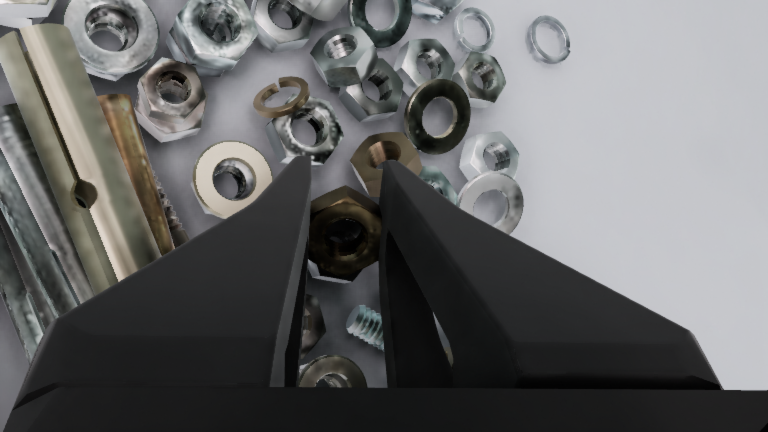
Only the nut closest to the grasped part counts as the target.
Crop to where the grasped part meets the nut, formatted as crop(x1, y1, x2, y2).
crop(240, 150, 410, 320)
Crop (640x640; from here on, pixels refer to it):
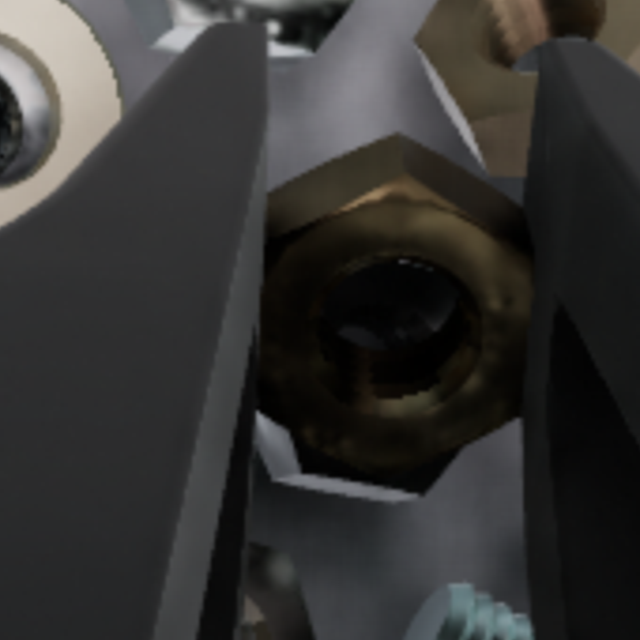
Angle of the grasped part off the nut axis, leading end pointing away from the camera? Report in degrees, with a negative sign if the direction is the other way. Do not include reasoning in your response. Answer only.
28
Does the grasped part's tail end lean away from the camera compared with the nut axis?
No
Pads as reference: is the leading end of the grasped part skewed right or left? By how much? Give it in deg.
1° left
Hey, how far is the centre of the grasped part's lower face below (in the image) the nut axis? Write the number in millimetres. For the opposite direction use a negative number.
-4.7
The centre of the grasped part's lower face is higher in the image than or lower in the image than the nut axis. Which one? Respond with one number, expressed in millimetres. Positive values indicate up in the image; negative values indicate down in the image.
4.7
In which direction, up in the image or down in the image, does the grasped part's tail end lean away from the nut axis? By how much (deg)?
25° down
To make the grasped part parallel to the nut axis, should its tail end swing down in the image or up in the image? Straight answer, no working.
Up
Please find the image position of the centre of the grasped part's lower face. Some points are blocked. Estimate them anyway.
(386, 278)
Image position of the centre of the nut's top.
(383, 371)
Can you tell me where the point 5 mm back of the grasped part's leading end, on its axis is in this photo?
(391, 317)
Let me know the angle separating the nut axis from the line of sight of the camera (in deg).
22
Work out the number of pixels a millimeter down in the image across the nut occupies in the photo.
18.2
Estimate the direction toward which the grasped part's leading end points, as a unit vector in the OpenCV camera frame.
[-0.11, -0.39, 0.91]
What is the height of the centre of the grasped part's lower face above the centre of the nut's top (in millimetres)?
6.0
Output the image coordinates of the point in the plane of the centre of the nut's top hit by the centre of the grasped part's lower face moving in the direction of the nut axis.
(346, 294)
